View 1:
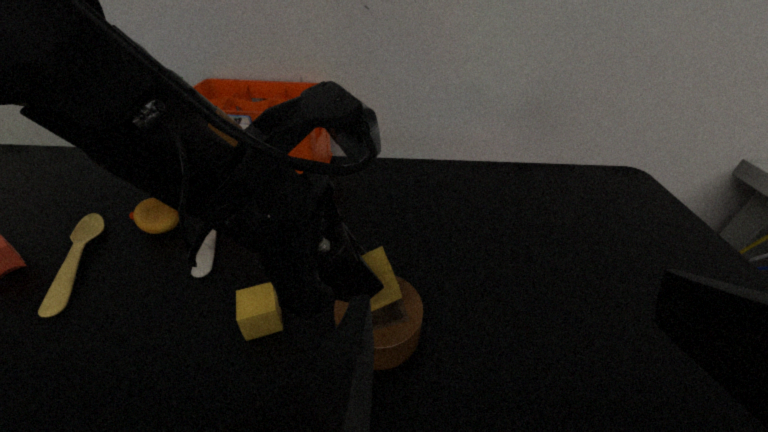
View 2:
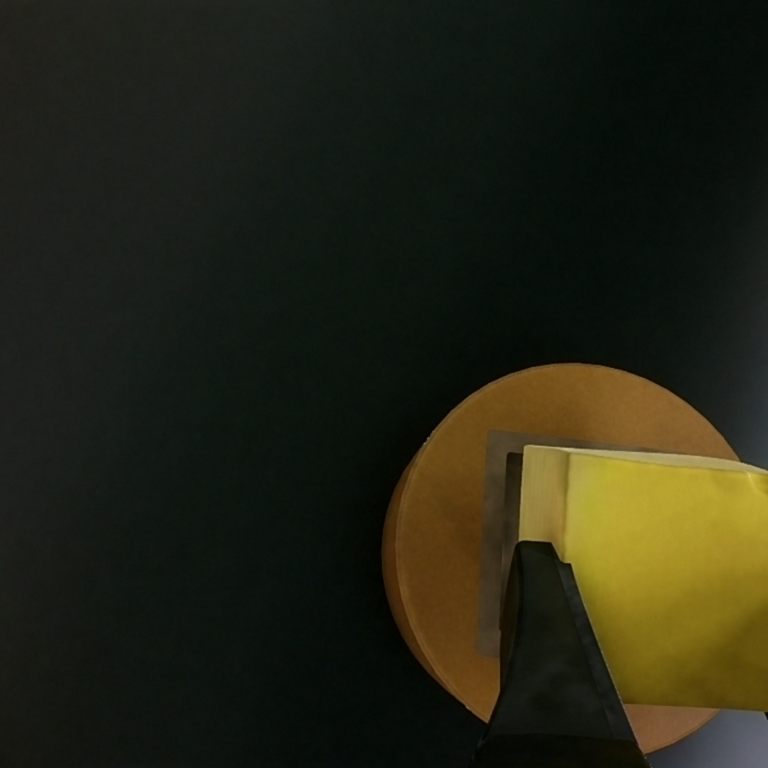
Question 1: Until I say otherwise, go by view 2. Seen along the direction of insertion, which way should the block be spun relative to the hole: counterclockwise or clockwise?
It should be spun clockwise.
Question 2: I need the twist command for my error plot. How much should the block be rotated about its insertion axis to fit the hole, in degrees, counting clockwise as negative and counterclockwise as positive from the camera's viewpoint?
-2°
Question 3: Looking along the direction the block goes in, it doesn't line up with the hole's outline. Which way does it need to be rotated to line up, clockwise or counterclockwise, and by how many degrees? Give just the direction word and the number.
clockwise 2
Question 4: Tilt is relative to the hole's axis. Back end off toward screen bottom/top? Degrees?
Toward screen bottom, 12°
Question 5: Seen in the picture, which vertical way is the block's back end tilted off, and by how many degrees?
Down, 12°
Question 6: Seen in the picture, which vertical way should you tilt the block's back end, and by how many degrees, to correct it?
Up, 12°
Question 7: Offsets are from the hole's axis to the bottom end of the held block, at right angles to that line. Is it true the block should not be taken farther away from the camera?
No
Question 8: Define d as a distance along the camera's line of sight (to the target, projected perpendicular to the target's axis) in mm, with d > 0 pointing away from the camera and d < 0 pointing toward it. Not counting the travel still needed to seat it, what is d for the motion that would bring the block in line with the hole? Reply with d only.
2.2
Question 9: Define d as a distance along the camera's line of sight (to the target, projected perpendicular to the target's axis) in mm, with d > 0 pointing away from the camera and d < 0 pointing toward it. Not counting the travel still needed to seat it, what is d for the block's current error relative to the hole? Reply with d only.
-2.2
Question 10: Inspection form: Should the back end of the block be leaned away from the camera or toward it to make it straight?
The back end should be leaned 7° away from the camera.
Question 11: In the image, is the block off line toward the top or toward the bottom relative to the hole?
Toward the top
